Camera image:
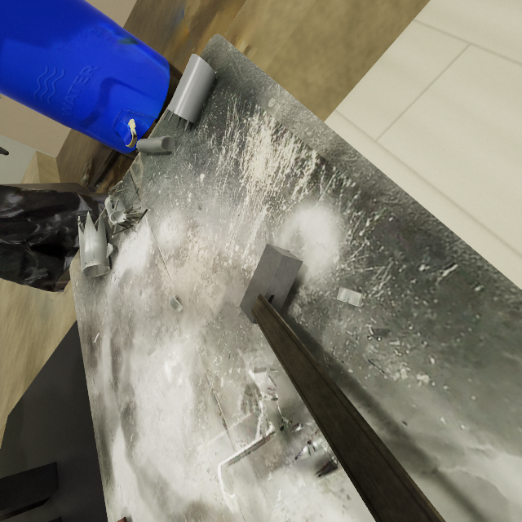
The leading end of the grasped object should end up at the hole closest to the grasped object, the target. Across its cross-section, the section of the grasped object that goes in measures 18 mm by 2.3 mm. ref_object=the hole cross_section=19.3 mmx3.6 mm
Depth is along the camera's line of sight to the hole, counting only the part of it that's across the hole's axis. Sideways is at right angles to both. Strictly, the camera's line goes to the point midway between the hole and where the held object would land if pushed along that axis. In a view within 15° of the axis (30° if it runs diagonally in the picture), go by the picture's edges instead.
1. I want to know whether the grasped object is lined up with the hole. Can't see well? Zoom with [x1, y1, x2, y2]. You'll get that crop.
[200, 260, 300, 360]
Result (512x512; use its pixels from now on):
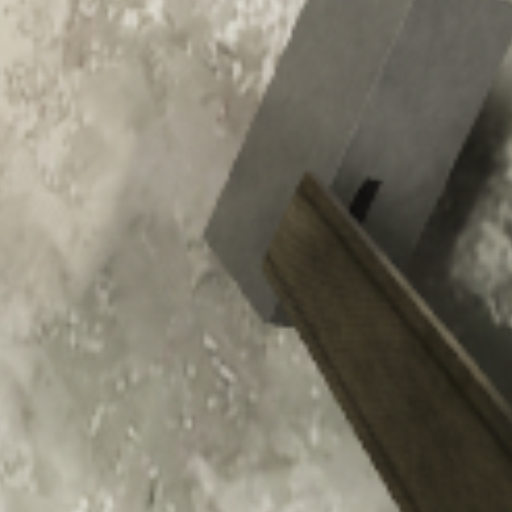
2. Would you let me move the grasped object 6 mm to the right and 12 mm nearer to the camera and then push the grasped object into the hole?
Not yet. That move goes the wrong way. Tilt the grasped object's rear end 3° to the right, pivoting on its leading end. Move the grasped object 6 mm to the right and 12 mm further from the camera. Then push it straight in.
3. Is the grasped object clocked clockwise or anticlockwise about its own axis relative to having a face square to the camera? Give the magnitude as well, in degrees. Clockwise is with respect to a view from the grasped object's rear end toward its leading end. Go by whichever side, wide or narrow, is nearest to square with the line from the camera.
35° anticlockwise
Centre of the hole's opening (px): [348, 232]
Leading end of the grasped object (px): [287, 221]
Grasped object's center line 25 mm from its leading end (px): [350, 314]
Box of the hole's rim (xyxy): [319, 177, 380, 287]
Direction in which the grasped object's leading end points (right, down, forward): [-0.36, -0.39, 0.85]
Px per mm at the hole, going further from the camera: 4.9
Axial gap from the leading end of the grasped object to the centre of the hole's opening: 2 mm
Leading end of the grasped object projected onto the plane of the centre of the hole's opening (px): [281, 213]
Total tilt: 3°
